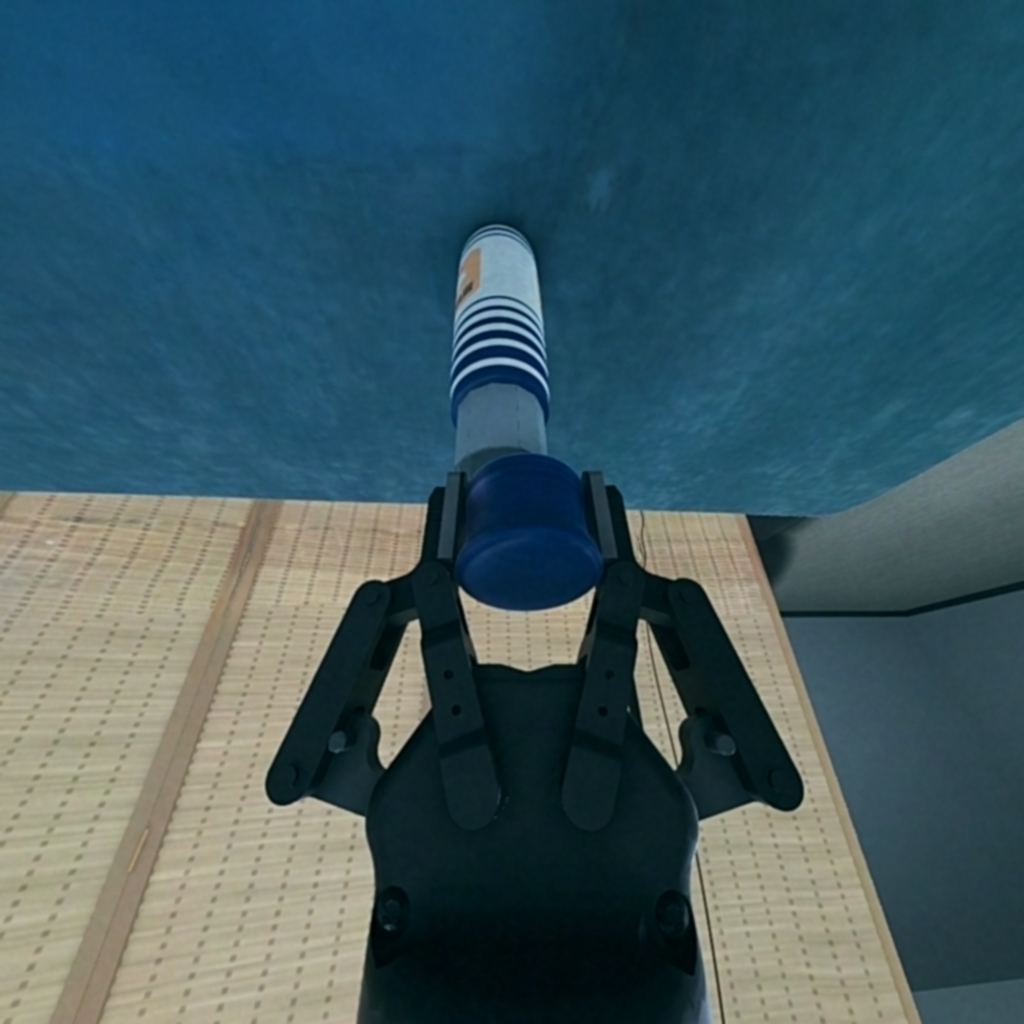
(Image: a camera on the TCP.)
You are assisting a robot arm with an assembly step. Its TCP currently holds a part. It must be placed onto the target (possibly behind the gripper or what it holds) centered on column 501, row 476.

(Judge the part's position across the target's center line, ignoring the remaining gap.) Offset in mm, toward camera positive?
3.0 mm

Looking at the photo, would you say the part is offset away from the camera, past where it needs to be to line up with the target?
No

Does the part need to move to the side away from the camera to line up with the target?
Yes

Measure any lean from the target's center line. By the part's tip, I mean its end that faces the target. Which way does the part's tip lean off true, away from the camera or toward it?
Away

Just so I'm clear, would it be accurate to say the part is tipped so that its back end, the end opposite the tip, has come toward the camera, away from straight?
Yes

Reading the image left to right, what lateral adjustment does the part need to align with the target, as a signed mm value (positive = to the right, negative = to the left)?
-9.2 mm

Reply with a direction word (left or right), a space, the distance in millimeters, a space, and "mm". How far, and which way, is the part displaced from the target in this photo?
right 9.2 mm

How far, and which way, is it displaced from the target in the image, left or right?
9.2 mm right
